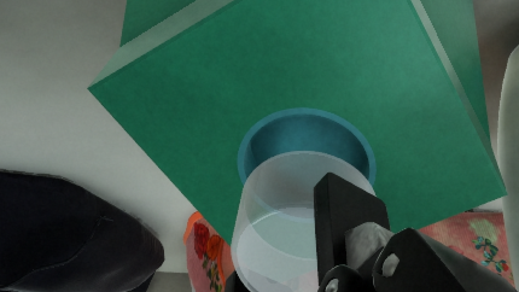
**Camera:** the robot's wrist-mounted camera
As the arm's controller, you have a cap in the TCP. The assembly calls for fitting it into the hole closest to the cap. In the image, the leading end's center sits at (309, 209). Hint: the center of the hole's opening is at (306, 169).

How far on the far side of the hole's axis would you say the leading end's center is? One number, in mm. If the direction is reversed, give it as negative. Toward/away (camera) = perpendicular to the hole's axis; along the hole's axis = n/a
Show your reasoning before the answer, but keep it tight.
Leading end at (309, 209), hole at (306, 169)
Gap along the axis ≈ 28.3 mm
Pushed straight in, it lands at (314, 160)
Its miss has a component of 10.1 px to the near side
Scale that way ≈ 2.21 px/mm
Offset = 10.1 / 2.21 = 4.6 mm
Final answer: -4.6
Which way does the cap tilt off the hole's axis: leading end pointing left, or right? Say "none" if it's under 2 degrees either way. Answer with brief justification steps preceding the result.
Leading end at (309, 209)
20 mm back along its center line: (304, 249)
If it were straight, that would be at (305, 251)
The difference has a component of 1.3 px left
At about 3.32 px/mm, that's 1.3 / 3.32 = 0.4 mm
Its rear end leans asin(0.4 / 20) = 1° that way, so its leading end points right
Final answer: none
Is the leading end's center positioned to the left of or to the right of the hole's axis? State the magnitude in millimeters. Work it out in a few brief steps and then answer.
Leading end at (309, 209), hole at (306, 169)
Gap along the axis ≈ 28.3 mm
Pushed straight in, it lands at (314, 160)
Its miss has a component of 7.1 px right
Scale that way ≈ 2.7 px/mm
Offset = 7.1 / 2.7 = 2.6 mm
Final answer: right, 2.6 mm
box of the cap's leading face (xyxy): [241, 150, 378, 260]
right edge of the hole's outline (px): (370, 176)
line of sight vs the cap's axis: 38 degrees
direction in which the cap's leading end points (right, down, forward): [0.06, -0.58, 0.81]
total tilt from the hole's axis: 2 degrees
